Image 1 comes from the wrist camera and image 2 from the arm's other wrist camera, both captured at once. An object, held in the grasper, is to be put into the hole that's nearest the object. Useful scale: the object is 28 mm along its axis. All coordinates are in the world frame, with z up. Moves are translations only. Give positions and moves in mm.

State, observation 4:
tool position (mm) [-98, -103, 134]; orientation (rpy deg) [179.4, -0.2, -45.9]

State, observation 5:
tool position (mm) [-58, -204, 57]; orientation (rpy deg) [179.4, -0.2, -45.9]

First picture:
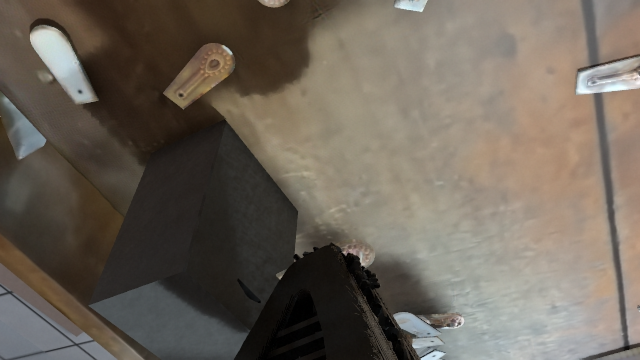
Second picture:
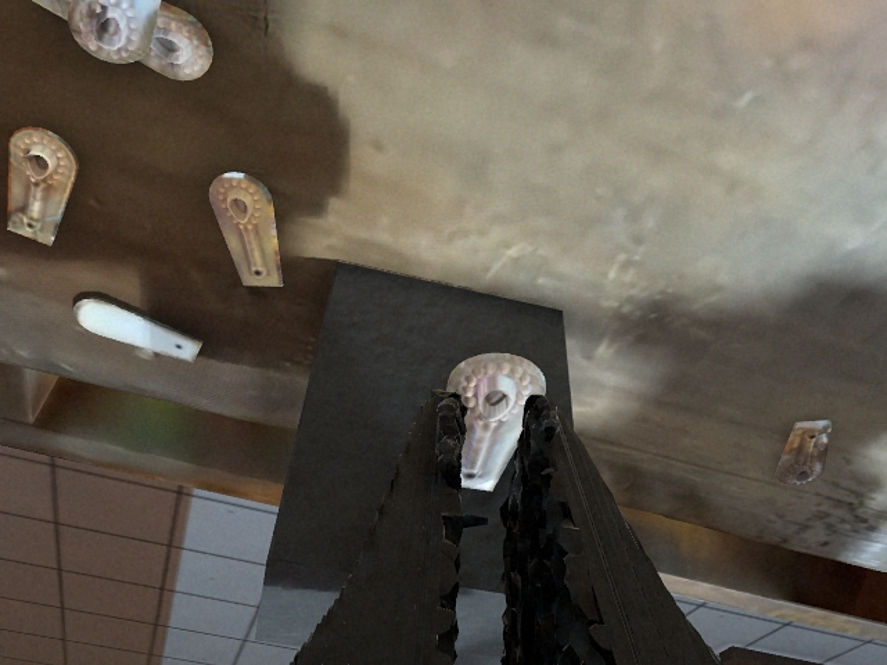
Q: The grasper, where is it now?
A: [-58, -204, 57]
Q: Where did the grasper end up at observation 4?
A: [-98, -103, 134]
